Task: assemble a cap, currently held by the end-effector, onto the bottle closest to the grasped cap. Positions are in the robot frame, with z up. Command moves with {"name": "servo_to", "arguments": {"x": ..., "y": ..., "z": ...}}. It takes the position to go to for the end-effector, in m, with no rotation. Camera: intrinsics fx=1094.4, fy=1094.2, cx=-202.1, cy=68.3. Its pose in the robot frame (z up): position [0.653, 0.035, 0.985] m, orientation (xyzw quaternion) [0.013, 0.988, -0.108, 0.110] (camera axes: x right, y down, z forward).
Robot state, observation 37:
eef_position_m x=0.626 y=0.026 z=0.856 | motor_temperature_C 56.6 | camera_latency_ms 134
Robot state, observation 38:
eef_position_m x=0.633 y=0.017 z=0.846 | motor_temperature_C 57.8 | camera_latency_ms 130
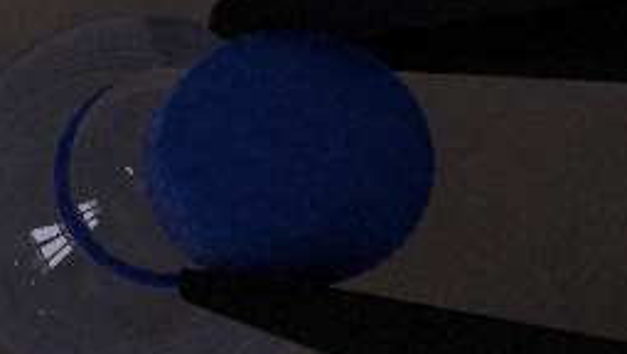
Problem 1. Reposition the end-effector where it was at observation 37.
{"name": "servo_to", "arguments": {"x": 0.626, "y": 0.026, "z": 0.856}}
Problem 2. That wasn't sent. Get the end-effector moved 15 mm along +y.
{"name": "servo_to", "arguments": {"x": 0.633, "y": 0.032, "z": 0.846}}
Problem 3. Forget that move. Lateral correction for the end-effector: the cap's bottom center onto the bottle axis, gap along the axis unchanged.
{"name": "servo_to", "arguments": {"x": 0.644, "y": 0.016, "z": 0.846}}
